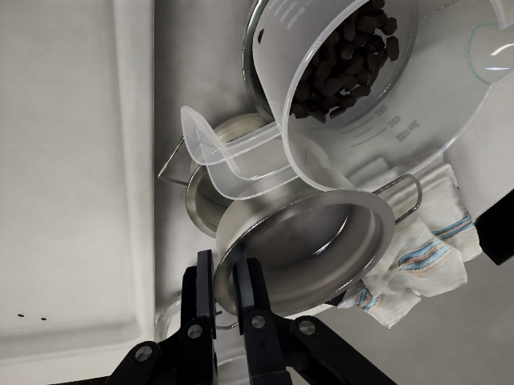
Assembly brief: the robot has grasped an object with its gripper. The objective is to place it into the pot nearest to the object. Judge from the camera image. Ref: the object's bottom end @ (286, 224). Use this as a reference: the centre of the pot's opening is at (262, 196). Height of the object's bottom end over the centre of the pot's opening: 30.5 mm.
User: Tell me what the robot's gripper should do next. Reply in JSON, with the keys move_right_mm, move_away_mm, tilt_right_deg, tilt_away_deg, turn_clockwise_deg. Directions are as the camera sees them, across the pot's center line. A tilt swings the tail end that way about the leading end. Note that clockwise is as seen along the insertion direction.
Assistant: {"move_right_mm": -8.0, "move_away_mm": 2.1, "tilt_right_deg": -5, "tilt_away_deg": 1, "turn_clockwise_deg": 0}

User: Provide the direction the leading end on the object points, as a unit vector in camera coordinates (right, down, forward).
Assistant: [-0.31, -0.63, 0.72]

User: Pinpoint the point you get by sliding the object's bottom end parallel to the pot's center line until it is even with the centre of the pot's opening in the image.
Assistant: (272, 190)

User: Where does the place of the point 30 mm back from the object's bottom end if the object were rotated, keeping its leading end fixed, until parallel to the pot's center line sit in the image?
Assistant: (304, 268)

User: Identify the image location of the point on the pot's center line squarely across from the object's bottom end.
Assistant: (274, 231)
